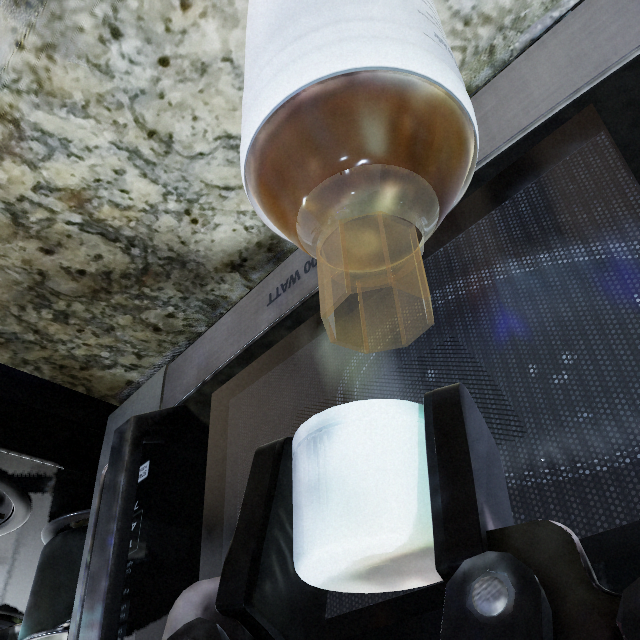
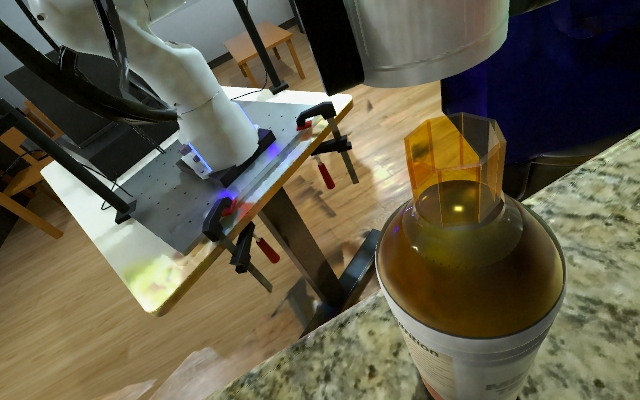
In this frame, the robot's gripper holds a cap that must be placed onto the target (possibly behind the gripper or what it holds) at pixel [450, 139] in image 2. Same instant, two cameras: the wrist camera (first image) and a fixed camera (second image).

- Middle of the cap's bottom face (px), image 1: (370, 439)
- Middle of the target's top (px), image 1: (378, 320)
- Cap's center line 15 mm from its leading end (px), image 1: (379, 514)
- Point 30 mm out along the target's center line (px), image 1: (396, 446)
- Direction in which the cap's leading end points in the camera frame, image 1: [-0.06, -0.78, 0.63]
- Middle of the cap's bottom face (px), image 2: (421, 48)
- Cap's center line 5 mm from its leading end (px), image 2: (418, 22)
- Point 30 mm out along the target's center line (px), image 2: (444, 18)
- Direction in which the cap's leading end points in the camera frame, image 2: [0.33, 0.67, 0.66]
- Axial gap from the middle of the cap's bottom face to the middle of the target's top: 26.6 mm
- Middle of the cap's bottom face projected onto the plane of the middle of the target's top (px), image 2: (431, 148)
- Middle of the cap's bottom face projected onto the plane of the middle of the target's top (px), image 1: (357, 330)
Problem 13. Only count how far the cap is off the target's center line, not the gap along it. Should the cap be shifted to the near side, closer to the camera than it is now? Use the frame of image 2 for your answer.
No
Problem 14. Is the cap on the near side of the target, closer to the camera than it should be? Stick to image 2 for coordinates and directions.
Yes
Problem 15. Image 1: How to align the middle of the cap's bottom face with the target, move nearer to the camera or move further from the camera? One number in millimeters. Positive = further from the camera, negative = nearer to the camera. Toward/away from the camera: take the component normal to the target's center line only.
-2.7
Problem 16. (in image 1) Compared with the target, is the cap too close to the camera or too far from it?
Too far
